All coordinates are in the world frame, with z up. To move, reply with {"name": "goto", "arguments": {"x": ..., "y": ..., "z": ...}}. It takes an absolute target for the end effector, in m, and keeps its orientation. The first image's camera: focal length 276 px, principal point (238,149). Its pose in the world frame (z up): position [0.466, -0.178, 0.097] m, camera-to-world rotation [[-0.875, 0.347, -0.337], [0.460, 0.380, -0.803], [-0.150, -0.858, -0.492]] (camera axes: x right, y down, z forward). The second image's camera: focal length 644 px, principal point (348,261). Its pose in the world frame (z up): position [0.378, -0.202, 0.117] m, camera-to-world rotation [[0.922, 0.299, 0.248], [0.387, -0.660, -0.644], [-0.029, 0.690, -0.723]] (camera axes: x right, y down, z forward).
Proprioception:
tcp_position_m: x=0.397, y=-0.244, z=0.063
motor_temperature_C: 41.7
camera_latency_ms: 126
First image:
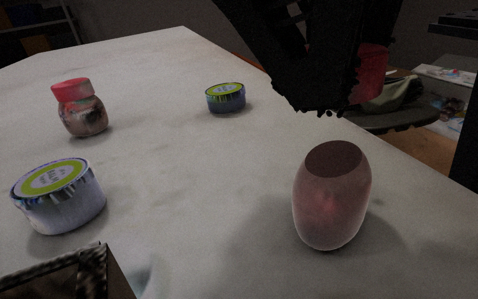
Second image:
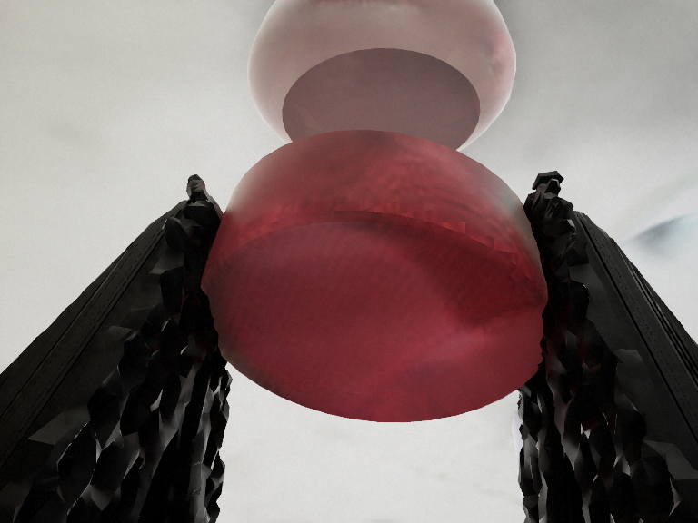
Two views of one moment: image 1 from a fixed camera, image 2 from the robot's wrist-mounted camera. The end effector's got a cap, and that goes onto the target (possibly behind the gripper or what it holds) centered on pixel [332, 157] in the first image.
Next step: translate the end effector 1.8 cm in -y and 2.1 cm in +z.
{"name": "goto", "arguments": {"x": 0.397, "y": -0.262, "z": 0.084}}
